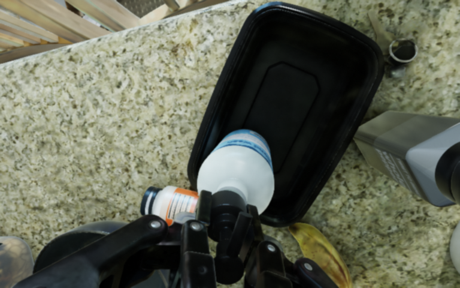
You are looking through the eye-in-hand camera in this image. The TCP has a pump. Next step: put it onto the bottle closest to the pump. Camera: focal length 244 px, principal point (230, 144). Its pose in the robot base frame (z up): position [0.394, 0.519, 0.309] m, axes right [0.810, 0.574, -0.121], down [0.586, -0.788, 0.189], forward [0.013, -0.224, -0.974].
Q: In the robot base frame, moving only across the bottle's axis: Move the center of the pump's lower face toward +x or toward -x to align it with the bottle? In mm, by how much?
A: +x, 1.2 mm
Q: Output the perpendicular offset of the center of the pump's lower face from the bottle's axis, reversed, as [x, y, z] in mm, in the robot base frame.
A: [1.2, 1.3, 0.0]
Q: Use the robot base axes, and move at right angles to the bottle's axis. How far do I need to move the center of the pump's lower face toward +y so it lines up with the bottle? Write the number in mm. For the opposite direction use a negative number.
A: 1.3
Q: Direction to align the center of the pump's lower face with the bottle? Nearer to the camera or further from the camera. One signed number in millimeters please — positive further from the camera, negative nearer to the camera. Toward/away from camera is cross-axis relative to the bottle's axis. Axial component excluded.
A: -0.8
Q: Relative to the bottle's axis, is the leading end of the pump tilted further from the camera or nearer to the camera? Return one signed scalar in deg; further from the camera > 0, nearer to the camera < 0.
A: -3
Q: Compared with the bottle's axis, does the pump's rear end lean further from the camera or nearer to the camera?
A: Further
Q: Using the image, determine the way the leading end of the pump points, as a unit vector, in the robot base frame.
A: [-0.18, -0.01, -0.98]
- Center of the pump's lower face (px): (225, 208)
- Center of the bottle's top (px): (229, 202)
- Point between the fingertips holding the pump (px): (225, 208)
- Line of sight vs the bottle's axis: 25°
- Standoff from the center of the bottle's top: 9.0 mm
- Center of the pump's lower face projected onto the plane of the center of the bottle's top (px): (227, 202)
